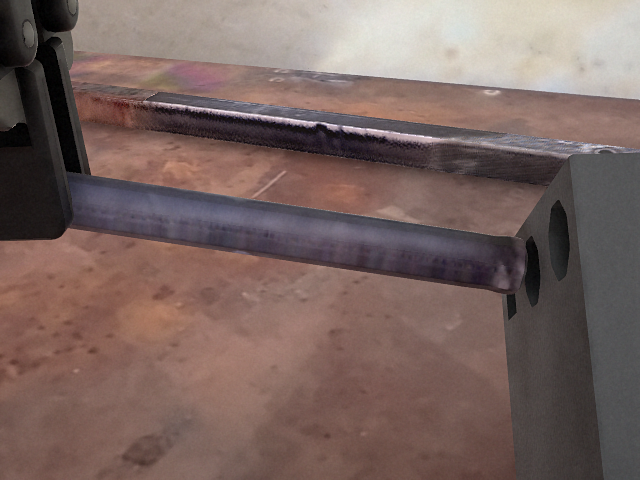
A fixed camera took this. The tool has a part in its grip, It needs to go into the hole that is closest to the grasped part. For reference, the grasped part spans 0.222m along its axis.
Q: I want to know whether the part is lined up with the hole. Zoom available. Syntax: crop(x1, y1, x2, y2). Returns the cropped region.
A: crop(300, 110, 610, 420)
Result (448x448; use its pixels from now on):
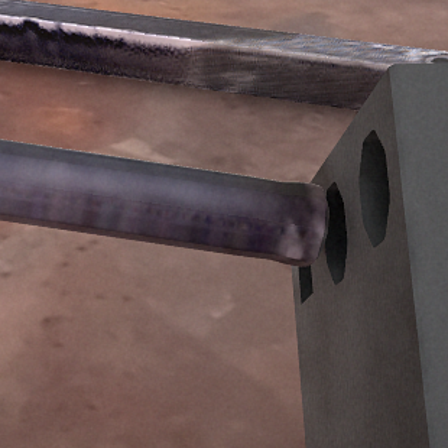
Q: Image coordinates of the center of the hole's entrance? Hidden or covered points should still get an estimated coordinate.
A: (334, 233)
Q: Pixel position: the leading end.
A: (321, 227)
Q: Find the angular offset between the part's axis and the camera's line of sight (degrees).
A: 77.0
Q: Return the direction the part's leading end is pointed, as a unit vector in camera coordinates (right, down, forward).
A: [0.99, 0.15, 0.00]
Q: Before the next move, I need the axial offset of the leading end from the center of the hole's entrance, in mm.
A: 3.2
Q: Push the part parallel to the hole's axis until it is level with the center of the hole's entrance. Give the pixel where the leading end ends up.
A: (342, 227)
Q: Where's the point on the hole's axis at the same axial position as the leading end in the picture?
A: (314, 234)
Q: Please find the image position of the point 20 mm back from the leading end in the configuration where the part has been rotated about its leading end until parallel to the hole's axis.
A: (191, 230)
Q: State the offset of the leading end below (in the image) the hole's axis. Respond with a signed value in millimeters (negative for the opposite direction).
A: -1.0
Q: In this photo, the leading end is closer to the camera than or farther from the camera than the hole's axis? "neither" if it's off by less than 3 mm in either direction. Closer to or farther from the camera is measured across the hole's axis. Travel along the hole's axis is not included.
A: Closer
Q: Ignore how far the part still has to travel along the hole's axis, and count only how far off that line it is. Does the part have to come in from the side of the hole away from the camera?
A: No
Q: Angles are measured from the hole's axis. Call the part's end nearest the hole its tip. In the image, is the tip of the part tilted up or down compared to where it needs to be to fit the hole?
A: down
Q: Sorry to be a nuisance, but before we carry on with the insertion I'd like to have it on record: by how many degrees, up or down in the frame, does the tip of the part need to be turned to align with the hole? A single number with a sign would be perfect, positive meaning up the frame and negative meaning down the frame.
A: +9.8°
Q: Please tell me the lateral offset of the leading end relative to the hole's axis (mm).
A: 5.6
